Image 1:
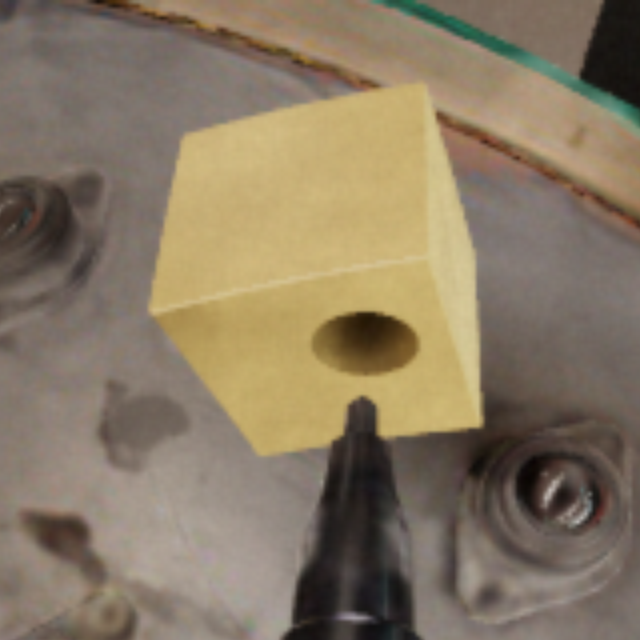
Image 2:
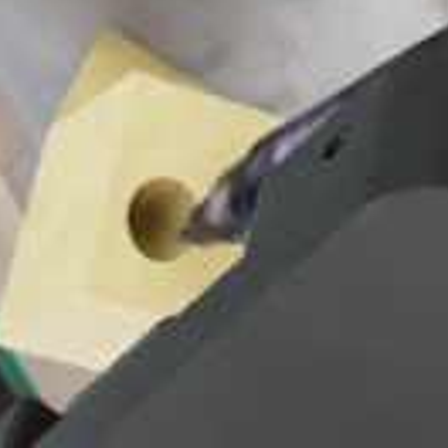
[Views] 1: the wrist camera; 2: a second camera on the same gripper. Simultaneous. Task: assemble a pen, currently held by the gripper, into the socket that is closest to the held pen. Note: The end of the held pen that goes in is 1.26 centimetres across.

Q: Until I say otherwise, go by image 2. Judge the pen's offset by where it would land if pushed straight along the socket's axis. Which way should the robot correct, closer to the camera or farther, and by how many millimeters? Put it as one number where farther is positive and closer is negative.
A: +6 mm
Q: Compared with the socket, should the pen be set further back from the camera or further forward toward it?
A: Further back
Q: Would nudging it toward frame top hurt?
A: No
